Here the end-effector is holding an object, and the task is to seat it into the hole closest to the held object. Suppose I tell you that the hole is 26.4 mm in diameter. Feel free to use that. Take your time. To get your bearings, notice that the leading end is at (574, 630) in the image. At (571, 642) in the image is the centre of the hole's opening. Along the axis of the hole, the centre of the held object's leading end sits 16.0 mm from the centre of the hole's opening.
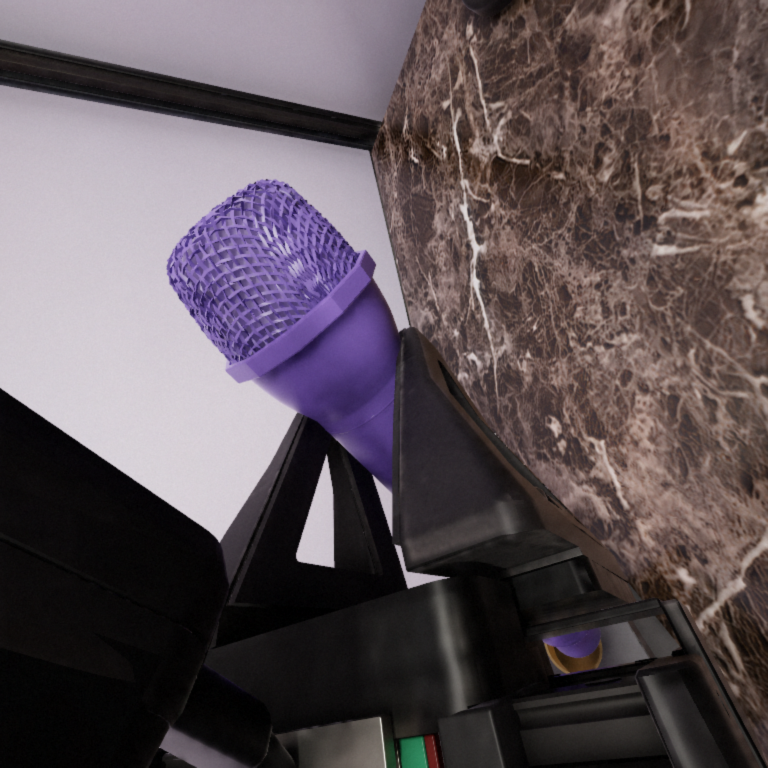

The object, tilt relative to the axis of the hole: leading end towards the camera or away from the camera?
Towards
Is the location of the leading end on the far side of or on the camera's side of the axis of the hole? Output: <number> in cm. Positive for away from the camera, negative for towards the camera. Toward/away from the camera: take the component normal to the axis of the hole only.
-0.5
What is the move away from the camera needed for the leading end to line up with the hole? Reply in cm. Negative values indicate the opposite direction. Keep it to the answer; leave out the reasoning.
+0.5
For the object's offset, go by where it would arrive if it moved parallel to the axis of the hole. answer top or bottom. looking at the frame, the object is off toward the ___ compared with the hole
top
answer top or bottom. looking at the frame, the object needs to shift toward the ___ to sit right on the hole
bottom
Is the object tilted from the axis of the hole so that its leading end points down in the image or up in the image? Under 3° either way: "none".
Down
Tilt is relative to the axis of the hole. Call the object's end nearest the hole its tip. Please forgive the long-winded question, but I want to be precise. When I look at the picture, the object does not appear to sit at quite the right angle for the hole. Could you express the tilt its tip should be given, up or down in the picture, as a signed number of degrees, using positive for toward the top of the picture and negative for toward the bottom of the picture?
+11.2°
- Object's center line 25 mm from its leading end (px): (554, 606)
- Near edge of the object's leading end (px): (600, 642)
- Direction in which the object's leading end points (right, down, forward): [0.58, 0.70, 0.41]
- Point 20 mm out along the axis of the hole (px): (559, 636)
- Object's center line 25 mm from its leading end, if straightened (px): (557, 620)
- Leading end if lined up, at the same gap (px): (561, 637)
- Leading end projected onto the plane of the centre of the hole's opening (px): (584, 635)
